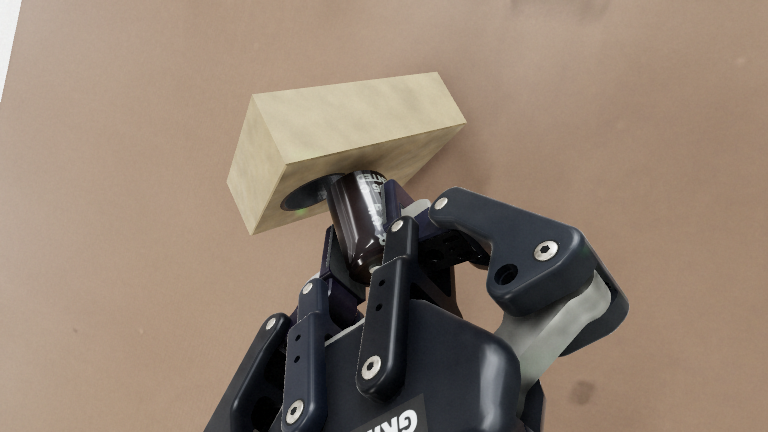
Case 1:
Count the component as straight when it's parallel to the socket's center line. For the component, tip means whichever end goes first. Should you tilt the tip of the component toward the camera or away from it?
toward

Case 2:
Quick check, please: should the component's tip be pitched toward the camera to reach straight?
Yes

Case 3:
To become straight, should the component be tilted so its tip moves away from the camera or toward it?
It should be tilted so its tip moves toward the camera.

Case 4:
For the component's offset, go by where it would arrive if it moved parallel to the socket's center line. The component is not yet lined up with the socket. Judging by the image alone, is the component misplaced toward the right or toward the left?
Toward the right

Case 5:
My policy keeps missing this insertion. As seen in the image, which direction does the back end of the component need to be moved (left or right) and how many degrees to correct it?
Right, 7 degrees

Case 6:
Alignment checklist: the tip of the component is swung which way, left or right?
right

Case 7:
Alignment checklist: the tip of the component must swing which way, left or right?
left
